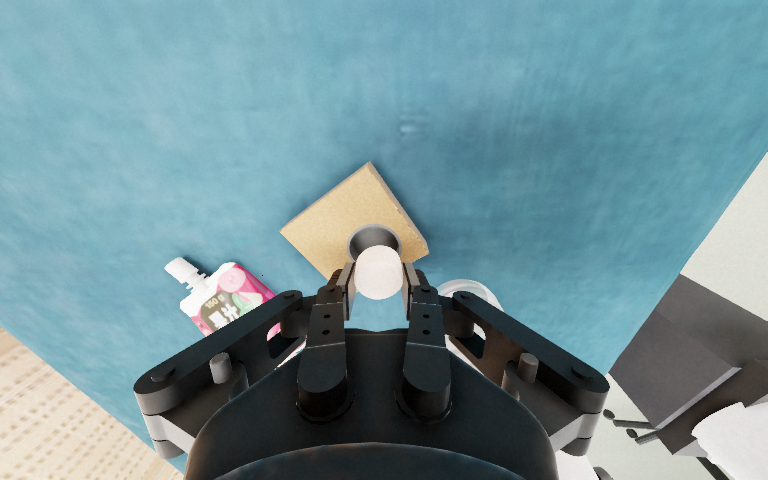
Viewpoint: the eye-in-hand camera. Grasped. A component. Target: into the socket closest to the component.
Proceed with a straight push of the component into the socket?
Not yet. Swing the component's back end 4 degrees left, pivoting on its leading end. Shift the component 4.8 mm left and 6.2 mm to the near side. Then guide it straight in.
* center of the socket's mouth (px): x=374, y=248
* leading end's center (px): x=378, y=264
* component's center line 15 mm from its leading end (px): x=378, y=276
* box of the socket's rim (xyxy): [349, 226, 399, 269]
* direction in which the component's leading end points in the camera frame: [-0.02, -0.48, 0.87]
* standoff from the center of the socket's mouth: 9.9 mm
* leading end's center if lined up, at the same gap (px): x=372, y=256
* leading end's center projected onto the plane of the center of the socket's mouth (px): x=379, y=256
